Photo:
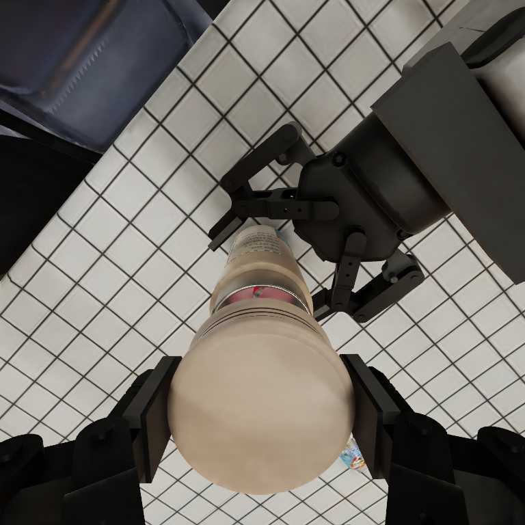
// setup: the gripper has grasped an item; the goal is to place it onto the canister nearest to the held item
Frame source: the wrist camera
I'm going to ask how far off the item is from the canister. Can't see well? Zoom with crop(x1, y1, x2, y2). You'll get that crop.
crop(130, 255, 400, 525)
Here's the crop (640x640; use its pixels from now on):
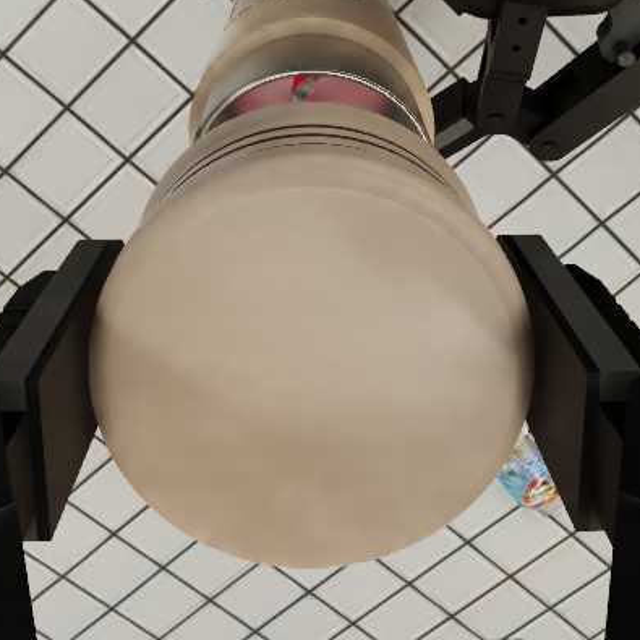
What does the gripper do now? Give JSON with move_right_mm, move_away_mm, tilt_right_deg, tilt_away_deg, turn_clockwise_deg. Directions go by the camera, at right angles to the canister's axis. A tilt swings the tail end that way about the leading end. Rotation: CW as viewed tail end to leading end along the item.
{"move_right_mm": 0.5, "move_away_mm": -0.7, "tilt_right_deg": 0, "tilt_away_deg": 8, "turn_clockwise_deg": 0}
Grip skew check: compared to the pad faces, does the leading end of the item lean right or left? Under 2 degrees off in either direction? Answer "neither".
neither
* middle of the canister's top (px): [312, 186]
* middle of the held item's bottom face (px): [310, 270]
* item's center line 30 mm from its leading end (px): [312, 379]
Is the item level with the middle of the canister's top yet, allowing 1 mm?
no
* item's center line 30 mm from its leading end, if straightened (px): [311, 403]
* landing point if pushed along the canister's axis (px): [310, 189]
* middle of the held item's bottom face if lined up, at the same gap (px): [313, 267]
